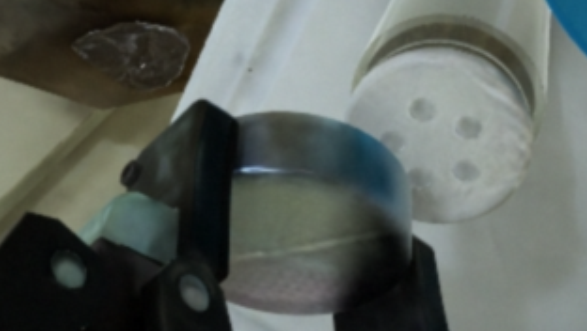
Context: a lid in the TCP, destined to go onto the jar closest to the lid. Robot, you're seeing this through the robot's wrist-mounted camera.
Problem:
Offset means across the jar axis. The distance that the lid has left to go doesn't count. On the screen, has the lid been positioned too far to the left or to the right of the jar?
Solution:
It has been positioned too far to the left.

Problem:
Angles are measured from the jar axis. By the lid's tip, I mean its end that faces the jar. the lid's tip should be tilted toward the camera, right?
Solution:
no

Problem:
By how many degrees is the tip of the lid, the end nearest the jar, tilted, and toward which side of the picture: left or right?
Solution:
15° to the left

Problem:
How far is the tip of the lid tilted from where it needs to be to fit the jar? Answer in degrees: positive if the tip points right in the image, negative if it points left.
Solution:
-15°

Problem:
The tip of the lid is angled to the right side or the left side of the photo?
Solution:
It is angled to the left side.

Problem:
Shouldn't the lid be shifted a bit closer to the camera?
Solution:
Yes

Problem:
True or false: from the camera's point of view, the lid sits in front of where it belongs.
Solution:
False

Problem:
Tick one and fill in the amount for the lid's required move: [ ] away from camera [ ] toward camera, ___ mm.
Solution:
Toward camera, 7 mm
